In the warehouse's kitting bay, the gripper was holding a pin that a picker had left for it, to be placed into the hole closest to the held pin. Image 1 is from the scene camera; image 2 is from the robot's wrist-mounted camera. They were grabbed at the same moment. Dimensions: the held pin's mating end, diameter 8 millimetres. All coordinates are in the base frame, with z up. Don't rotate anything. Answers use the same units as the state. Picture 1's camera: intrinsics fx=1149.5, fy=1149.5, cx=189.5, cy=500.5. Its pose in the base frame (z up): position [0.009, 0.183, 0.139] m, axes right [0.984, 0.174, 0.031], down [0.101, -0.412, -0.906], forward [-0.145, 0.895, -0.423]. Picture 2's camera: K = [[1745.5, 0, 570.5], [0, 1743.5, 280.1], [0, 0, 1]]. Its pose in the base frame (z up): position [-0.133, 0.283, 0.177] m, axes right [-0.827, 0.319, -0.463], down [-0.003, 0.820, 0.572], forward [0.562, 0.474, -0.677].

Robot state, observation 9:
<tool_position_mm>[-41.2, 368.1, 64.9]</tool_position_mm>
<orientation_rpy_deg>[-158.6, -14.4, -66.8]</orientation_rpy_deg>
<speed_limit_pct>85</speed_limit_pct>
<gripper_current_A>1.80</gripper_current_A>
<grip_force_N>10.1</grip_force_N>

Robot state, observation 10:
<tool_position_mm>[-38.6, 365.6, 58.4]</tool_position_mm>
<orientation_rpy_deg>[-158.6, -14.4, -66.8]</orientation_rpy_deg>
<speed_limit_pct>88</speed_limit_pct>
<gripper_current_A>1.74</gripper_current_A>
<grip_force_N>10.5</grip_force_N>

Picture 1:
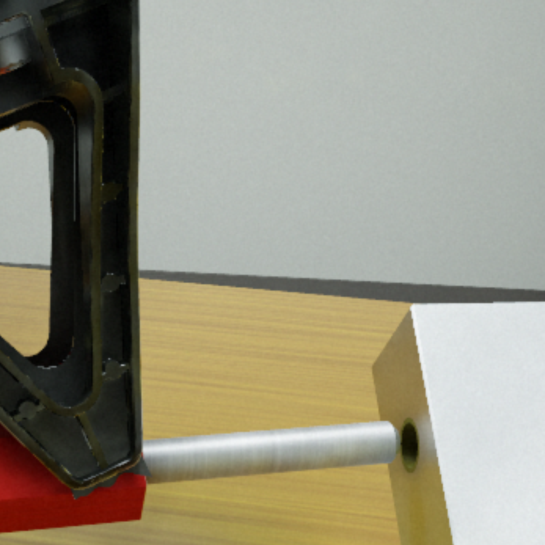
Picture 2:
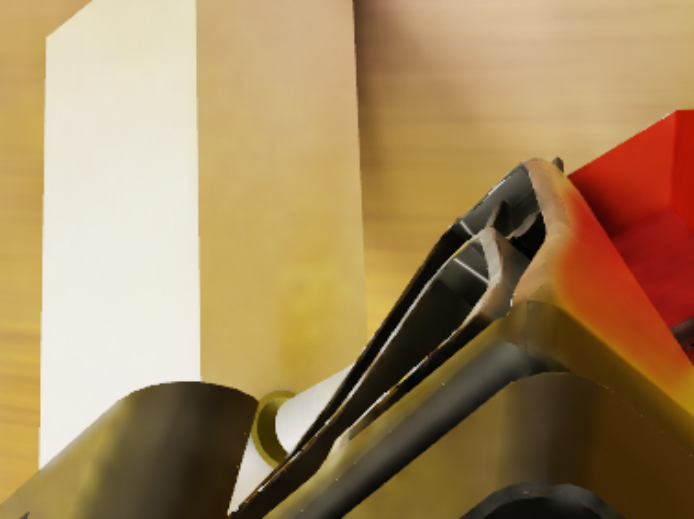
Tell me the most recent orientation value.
[-158.6, -14.4, -66.8]

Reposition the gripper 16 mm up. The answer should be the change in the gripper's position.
[0.0, 0.0, 16.0]

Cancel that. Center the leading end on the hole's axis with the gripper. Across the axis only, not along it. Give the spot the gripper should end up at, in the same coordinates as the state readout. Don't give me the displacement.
[-38.5, 365.3, 57.6]

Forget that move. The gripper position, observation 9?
[-41.2, 368.1, 64.9]
